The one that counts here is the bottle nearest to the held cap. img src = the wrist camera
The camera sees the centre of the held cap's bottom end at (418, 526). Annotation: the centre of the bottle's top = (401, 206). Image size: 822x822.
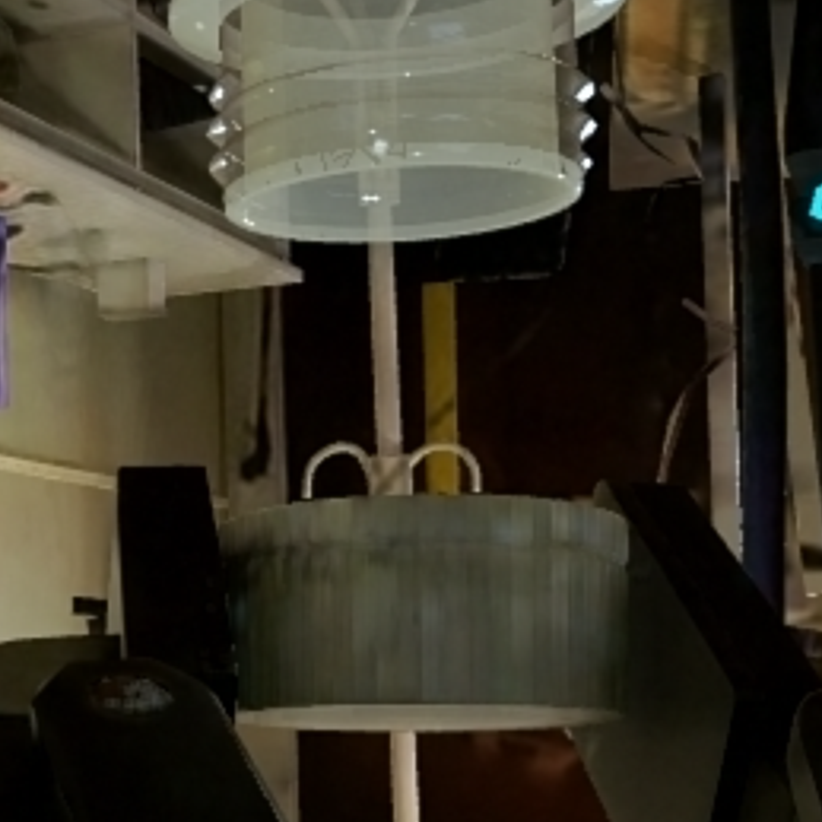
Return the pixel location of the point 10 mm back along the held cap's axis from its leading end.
(420, 658)
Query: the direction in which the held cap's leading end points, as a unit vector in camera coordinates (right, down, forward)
[0.01, -0.99, 0.12]
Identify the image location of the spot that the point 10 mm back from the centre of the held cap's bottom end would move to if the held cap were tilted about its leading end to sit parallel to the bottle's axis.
(423, 659)
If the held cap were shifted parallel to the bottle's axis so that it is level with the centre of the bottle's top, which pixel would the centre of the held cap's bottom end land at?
(409, 235)
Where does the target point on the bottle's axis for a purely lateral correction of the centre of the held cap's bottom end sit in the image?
(411, 517)
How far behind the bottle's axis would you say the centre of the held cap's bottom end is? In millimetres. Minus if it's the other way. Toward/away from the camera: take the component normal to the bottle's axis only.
10.6
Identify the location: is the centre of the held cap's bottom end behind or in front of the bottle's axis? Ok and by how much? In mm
behind, 10.6 mm
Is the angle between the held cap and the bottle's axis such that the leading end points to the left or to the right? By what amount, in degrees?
right, 1°
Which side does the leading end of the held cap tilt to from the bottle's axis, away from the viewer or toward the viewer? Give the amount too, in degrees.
away, 5°
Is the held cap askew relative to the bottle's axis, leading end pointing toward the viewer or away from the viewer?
away
